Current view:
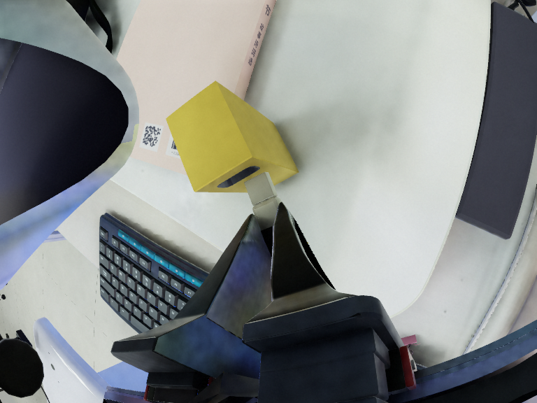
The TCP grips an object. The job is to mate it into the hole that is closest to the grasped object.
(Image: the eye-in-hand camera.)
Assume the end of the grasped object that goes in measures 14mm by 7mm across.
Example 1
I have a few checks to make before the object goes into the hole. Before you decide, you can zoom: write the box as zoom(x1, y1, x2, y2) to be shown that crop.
zoom(210, 120, 320, 230)
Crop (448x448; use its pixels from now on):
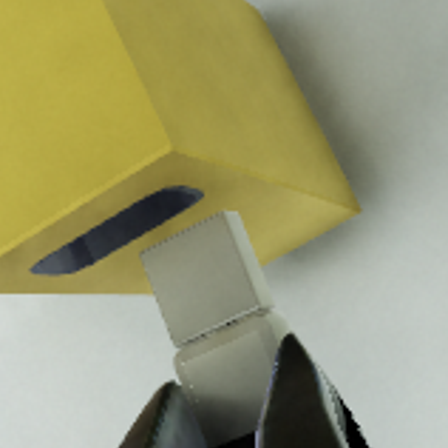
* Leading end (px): (187, 231)
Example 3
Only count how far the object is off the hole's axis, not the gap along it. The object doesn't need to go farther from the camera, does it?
Yes, it does.
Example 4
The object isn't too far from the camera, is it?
No, it isn't.
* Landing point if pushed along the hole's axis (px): (171, 198)
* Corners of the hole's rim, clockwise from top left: (26, 270), (164, 187), (205, 197), (76, 272)
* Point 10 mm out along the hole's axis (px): (152, 307)
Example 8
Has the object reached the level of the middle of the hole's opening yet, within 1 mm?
No
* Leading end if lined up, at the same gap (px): (132, 265)
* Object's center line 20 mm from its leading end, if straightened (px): (262, 388)
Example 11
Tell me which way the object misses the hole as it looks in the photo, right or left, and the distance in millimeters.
Right, 8 millimeters
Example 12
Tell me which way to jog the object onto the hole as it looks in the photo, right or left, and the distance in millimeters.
Left, 8 millimeters
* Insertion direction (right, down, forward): [-0.43, -0.89, 0.13]
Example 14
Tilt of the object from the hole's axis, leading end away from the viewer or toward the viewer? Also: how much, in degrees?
Toward, 0.9°
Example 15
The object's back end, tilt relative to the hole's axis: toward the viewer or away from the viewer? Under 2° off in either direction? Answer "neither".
neither
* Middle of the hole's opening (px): (117, 232)
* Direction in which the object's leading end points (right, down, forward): [-0.36, -0.92, 0.11]
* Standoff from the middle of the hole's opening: 4 mm
